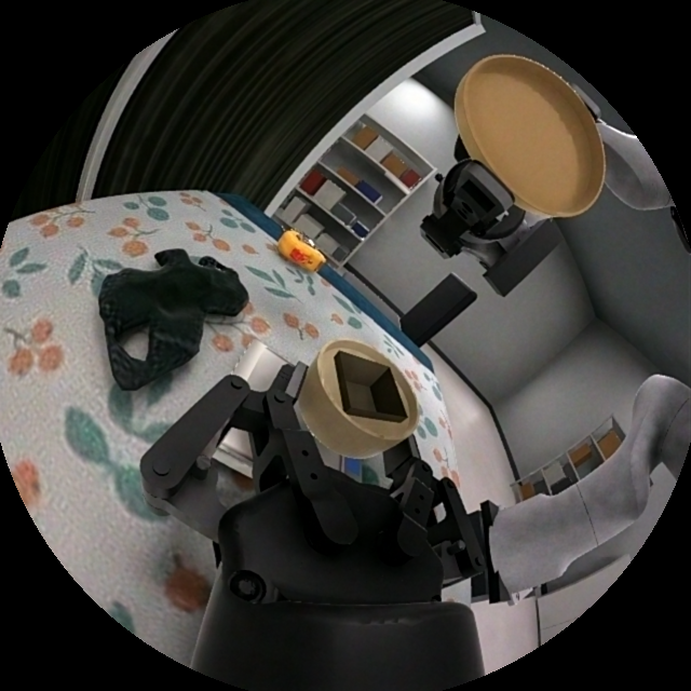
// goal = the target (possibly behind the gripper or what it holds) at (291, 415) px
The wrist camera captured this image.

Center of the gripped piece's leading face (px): (346, 410)
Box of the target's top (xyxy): [195, 336, 349, 504]
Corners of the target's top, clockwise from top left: (254, 336), (349, 399), (342, 504), (195, 437)
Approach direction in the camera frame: [-0.65, 0.61, 0.45]
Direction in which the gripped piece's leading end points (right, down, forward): [-0.52, 0.67, 0.52]
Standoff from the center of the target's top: 39 mm
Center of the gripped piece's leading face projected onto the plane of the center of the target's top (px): (309, 436)
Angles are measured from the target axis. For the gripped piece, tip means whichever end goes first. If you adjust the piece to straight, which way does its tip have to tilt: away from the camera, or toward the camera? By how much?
Toward the camera, 6 degrees
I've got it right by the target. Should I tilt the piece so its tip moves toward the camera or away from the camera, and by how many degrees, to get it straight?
Tip toward the camera, 6°
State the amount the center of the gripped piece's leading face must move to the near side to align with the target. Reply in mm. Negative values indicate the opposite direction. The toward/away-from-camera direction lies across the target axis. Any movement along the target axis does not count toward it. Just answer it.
1
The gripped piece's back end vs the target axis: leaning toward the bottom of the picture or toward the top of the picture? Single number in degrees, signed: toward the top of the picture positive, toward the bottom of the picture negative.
6
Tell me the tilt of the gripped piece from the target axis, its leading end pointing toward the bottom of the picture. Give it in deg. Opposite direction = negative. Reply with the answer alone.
6
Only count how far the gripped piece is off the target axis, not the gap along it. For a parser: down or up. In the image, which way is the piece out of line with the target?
down
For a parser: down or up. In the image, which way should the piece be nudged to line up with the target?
up
